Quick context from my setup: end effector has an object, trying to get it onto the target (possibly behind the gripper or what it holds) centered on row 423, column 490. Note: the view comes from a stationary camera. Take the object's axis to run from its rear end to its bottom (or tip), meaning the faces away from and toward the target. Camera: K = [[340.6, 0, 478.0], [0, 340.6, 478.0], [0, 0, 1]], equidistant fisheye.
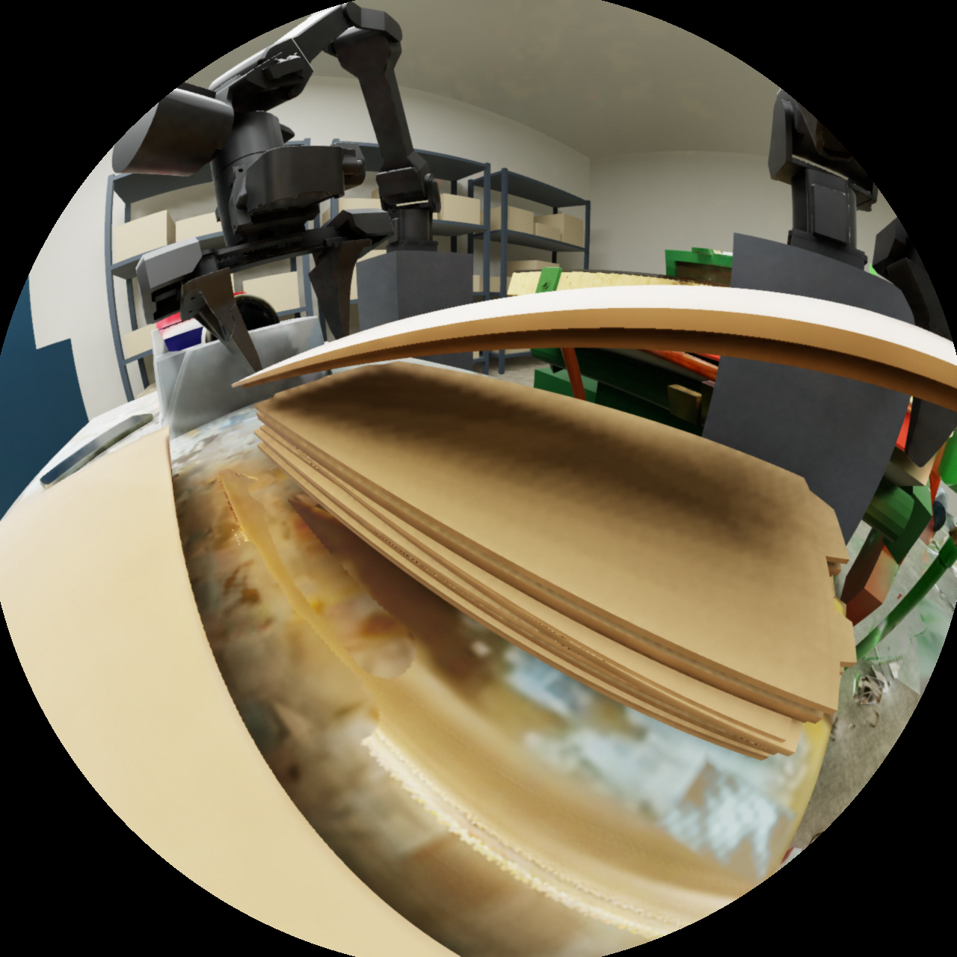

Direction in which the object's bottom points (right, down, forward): [0.20, 0.84, 0.50]
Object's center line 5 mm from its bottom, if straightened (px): (491, 303)
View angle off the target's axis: 68 degrees
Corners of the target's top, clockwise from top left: (248, 402), (389, 359), (824, 486), (876, 724)

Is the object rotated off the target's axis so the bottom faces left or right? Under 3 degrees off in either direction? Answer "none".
Right
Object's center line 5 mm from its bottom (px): (488, 303)
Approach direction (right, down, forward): [0.00, 0.85, 0.52]
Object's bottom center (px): (491, 317)
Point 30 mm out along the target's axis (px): (491, 352)

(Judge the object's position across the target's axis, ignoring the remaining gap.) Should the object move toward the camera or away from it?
away

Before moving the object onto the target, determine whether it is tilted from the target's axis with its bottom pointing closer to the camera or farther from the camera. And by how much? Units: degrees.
1 degree closer

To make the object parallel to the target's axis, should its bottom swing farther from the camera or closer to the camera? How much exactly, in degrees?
1 degree farther
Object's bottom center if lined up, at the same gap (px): (492, 315)
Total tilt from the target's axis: 12 degrees
